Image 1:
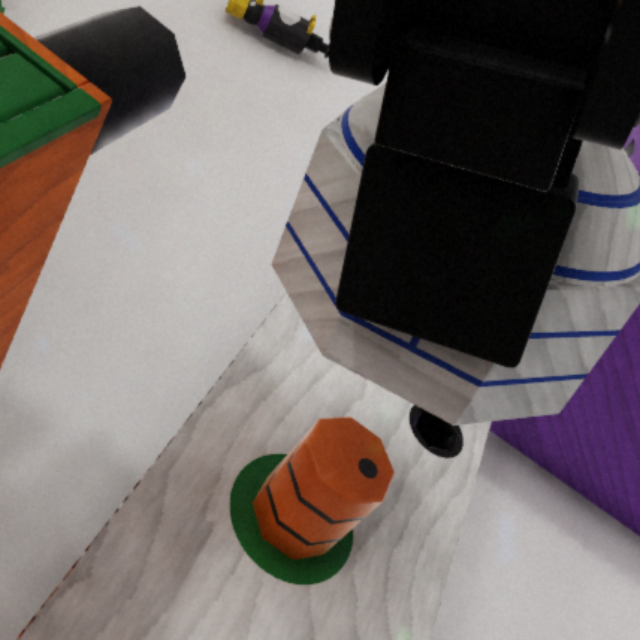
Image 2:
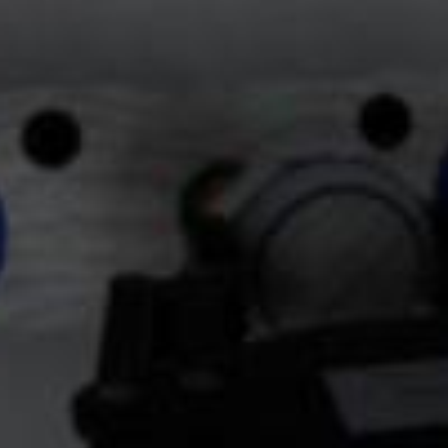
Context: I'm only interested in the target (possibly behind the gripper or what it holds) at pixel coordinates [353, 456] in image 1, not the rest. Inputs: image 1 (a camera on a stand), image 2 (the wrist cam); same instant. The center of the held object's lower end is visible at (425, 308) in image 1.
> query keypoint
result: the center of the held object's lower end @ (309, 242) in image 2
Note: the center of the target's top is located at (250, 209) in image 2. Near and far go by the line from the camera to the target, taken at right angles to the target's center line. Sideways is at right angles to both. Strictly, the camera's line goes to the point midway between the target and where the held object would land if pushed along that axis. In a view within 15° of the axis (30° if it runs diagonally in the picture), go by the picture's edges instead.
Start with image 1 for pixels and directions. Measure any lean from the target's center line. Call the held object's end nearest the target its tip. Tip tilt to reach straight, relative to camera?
2.8° away from the camera.
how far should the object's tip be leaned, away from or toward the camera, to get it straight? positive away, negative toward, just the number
+2.8°
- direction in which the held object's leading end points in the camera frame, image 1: [-0.34, 0.78, 0.53]
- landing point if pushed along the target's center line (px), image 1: (308, 440)
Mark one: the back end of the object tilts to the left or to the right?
left
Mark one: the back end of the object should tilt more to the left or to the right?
right
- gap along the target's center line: 33.0 mm
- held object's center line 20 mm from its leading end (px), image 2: (333, 264)
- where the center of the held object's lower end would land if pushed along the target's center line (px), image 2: (265, 242)
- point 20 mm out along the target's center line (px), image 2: (274, 206)
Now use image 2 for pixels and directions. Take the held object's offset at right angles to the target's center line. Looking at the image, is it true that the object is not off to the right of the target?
No
